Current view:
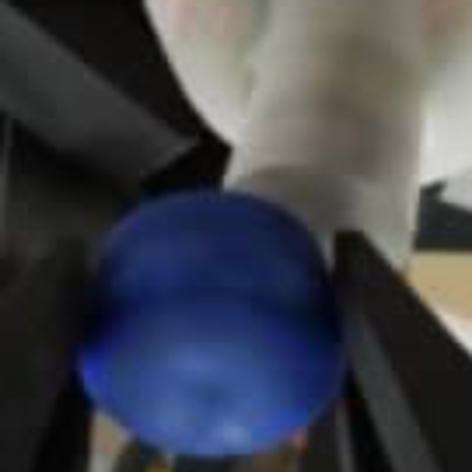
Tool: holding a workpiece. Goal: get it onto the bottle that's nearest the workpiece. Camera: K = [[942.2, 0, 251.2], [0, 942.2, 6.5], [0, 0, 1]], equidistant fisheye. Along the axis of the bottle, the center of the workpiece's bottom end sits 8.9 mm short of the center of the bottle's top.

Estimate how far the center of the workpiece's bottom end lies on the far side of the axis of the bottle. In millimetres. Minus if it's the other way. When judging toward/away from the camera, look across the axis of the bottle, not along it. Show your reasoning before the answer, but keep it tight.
Leading end at [211, 291], bottle at [312, 234]
Gap along the axis ≈ 8.9 mm
Pushed straight on, it lands at [228, 234]
Its miss has a component of 21.1 px away from the camera
Scale that way ≈ 5.09 px/mm
Offset = 21.1 / 5.09 = 4.1 mm
Final answer: 4.1

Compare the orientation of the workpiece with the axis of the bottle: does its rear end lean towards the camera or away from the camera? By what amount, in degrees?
Towards, 20 deg

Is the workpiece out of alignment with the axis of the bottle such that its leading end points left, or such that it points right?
Left

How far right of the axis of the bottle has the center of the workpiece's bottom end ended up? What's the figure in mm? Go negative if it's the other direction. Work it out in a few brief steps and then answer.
Leading end at [211, 291], bottle at [312, 234]
Gap along the axis ≈ 8.9 mm
Pushed straight on, it lands at [228, 234]
Its miss has a component of 80.4 px left
Scale that way ≈ 8.21 px/mm
Offset = 80.4 / 8.21 = 9.8 mm
Final answer: -9.8

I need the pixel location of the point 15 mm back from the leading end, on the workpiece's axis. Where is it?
[212, 375]

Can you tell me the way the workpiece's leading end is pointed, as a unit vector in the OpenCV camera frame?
[-0.04, -0.33, 0.94]

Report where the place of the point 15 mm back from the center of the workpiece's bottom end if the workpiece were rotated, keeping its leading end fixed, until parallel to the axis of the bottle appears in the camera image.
[177, 398]
